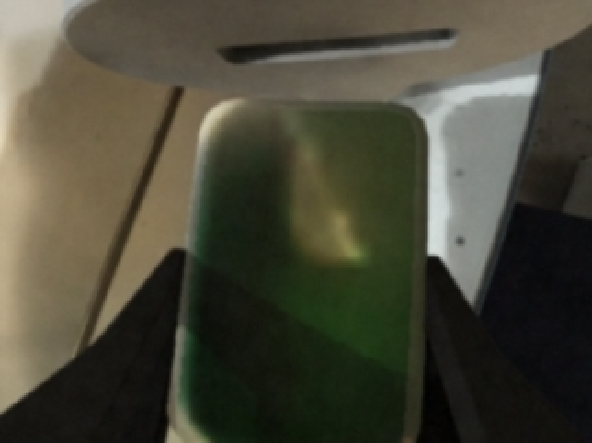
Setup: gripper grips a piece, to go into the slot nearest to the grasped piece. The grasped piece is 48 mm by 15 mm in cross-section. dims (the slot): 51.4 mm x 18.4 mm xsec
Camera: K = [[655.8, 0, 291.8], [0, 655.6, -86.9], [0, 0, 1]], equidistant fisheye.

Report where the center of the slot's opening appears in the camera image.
(338, 48)
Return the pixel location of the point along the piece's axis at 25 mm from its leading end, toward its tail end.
(308, 220)
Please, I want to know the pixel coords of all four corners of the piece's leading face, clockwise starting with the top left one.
(217, 93), (412, 98), (410, 117), (231, 113)
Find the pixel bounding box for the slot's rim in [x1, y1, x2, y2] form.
[210, 26, 462, 65]
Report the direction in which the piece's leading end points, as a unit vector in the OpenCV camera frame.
[0.07, -0.83, 0.56]
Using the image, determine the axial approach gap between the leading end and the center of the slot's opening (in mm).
11.7 mm
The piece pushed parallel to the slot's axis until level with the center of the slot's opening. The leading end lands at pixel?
(313, 54)
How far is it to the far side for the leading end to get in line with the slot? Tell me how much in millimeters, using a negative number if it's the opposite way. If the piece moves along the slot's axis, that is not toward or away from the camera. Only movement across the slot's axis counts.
-4.4
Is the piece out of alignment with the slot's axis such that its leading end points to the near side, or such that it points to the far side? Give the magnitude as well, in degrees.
Far side, 9 degrees
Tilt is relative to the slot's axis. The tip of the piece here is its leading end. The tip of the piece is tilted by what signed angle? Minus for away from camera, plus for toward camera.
-9°
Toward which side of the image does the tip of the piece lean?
Right
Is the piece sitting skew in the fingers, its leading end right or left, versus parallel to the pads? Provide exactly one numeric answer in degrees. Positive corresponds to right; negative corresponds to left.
0
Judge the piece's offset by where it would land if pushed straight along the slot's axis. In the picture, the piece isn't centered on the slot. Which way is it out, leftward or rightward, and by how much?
Leftward, 5.4 mm
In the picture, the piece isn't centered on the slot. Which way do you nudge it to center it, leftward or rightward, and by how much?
Rightward, 5.4 mm
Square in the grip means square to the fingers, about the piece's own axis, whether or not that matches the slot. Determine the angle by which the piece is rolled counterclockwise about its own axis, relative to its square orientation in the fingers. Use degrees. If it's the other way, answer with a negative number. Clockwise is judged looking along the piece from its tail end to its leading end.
7
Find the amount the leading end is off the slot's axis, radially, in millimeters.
7.0 mm
